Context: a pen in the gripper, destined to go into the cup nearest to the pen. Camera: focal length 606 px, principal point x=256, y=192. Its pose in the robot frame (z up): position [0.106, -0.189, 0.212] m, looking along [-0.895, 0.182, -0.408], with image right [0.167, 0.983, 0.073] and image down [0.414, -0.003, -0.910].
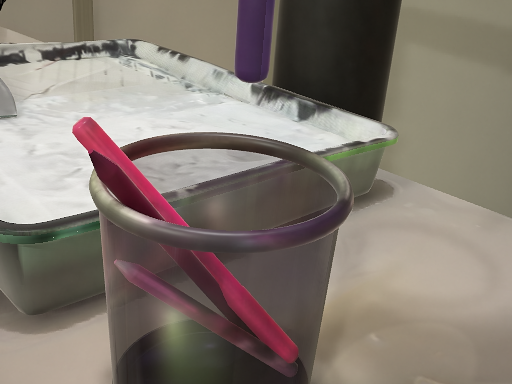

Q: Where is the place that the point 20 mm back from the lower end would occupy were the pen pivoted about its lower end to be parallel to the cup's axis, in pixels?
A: x=254, y=17
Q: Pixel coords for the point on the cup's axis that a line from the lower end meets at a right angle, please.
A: x=229, y=76
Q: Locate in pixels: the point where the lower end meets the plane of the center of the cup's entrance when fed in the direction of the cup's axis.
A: x=243, y=179
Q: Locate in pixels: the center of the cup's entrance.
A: x=224, y=173
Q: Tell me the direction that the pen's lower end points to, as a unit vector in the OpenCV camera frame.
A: [-0.08, 0.91, 0.41]
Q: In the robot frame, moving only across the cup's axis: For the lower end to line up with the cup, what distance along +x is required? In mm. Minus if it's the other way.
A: -5.0
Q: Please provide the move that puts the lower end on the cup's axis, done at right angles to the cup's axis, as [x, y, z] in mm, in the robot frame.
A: [-5.0, -6.1, 0.0]
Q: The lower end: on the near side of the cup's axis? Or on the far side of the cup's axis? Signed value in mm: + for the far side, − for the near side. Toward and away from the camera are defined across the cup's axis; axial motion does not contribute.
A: -3.9
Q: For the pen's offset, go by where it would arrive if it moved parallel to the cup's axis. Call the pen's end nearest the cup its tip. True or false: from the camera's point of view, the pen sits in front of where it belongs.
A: True
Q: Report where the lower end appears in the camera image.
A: x=250, y=80
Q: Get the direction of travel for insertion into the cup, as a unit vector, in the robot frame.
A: [0.00, 0.00, -1.00]
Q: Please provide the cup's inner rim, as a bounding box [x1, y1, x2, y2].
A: [103, 135, 342, 228]
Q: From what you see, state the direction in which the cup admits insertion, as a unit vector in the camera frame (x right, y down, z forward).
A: [-0.07, 0.91, 0.41]
